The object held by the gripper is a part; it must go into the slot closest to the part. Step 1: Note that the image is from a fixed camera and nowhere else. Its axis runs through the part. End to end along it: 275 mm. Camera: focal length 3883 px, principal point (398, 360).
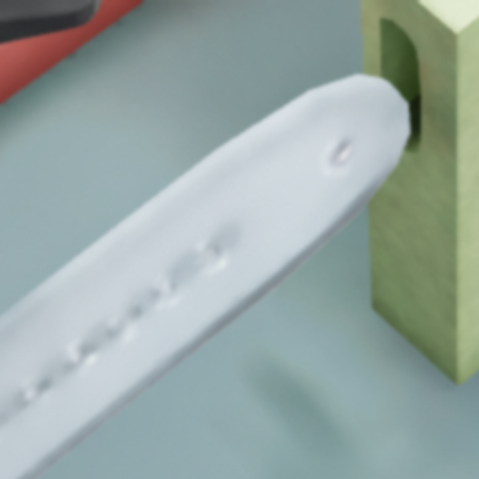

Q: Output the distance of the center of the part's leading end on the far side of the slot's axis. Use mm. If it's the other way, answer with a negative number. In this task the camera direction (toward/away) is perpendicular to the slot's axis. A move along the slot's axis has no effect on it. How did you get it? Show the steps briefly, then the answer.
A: Leading end at (402, 101), slot at (401, 88)
Gap along the axis ≈ 2.2 mm
Pushed straight in, it lands at (415, 90)
Its miss has a component of 10.2 px nearer to the camera
Scale that way ≈ 3.3 px/mm
Offset = 10.2 / 3.3 = 3.1 mm
Final answer: -3.1
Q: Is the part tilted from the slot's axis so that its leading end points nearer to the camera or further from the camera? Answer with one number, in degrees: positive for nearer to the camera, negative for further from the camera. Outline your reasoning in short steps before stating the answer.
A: Leading end at (402, 101)
50 mm back along its center line: (76, 353)
If it were straight, that would be at (77, 356)
The difference has a component of 1.4 px nearer to the camera
At about 2.53 px/mm, that's 1.4 / 2.53 = 0.6 mm
Its back end leans asin(0.6 / 50) = 1° that way, so its leading end points further from the camera
Final answer: -1
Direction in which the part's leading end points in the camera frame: [0.73, -0.59, 0.35]
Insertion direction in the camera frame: [0.73, -0.59, 0.34]
